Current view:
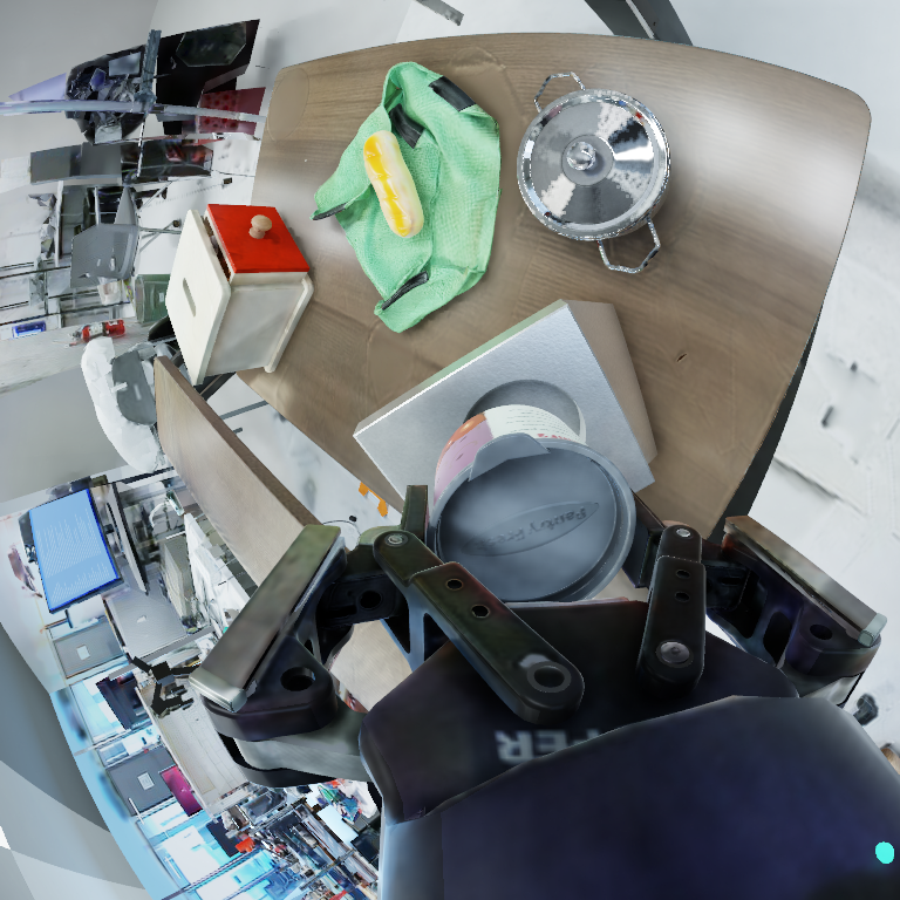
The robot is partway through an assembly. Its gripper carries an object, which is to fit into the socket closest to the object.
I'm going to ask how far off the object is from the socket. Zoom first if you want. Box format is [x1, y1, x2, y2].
[400, 250, 800, 650]
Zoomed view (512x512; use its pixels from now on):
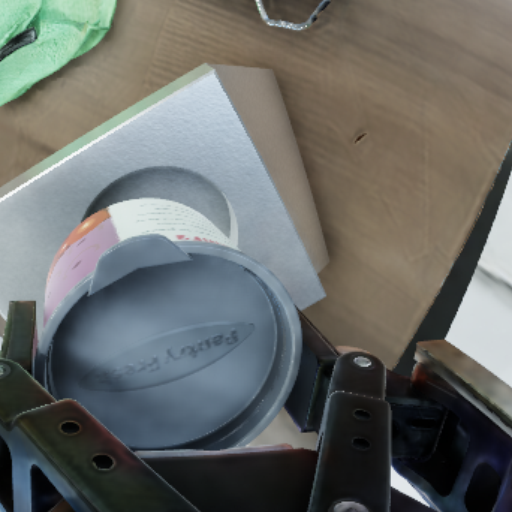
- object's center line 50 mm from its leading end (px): (172, 372)
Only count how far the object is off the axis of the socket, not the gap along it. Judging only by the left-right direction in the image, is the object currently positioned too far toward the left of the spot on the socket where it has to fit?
Yes
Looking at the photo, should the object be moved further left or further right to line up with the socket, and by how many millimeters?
Further right, 10.1 mm
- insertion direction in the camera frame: [0.00, -0.42, 0.91]
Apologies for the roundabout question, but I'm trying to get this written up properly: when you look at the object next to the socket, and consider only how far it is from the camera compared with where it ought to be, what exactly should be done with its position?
Move it farther from the camera
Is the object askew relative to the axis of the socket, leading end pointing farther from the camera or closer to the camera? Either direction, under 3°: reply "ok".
farther
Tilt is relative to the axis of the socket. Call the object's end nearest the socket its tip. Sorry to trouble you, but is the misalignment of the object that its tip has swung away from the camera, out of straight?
Yes
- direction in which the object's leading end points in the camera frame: [-0.03, -0.35, 0.94]
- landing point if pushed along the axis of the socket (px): (128, 233)
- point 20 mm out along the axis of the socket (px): (166, 267)
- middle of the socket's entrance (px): (158, 245)
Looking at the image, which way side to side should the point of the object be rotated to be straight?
Right
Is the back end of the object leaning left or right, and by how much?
Right, 3°
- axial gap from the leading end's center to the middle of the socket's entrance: 46.5 mm
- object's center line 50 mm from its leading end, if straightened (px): (164, 386)
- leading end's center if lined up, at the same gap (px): (178, 303)
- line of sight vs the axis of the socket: 26°
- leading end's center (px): (142, 290)
